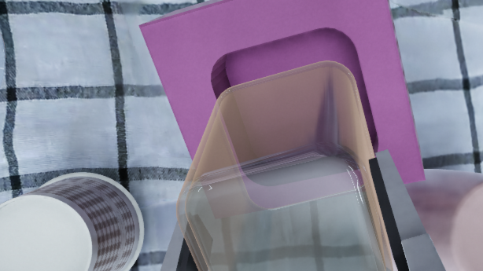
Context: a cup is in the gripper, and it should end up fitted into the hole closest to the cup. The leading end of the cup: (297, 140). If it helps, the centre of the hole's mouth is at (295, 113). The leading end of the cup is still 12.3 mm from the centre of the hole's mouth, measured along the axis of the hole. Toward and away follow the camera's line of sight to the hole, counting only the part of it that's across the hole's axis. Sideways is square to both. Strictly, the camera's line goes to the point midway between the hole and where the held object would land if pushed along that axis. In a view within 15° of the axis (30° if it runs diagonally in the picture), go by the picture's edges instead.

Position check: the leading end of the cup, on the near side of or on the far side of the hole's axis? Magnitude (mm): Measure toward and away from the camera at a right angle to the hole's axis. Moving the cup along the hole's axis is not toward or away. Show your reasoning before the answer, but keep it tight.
Leading end at (297, 140), hole at (295, 113)
Gap along the axis ≈ 12.3 mm
Pushed straight in, it lands at (301, 130)
Its miss has a component of 14.1 px to the far side
Scale that way ≈ 1.98 px/mm
Offset = 14.1 / 1.98 = 7.1 mm
Final answer: 7.1 mm to the far side
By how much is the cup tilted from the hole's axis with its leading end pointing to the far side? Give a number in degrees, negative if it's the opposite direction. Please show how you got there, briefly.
If it were straight, the cup would be seen about 24° from end-on
It's seen about 21° from end-on
Its back end leans 24 - 21 = 3° to the near side, so its leading end points to the far side
Final answer: +3
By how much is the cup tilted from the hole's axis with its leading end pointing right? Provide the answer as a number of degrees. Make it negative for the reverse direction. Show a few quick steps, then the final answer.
Leading end at (297, 140)
50 mm back along its center line: (292, 188)
If it were straight, that would be at (276, 191)
The difference has a component of 13.6 px right
At about 2.75 px/mm, that's 13.6 / 2.75 = 4.9 mm
Its back end leans asin(4.9 / 50) = 6° that way, so its leading end points left
Final answer: -6
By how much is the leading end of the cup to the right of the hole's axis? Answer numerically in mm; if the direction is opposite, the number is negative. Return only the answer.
+5.9
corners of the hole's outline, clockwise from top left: (202, 59), (349, 20), (384, 164), (249, 190)
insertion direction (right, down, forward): [0.14, -0.41, 0.90]
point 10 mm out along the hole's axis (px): (291, 120)
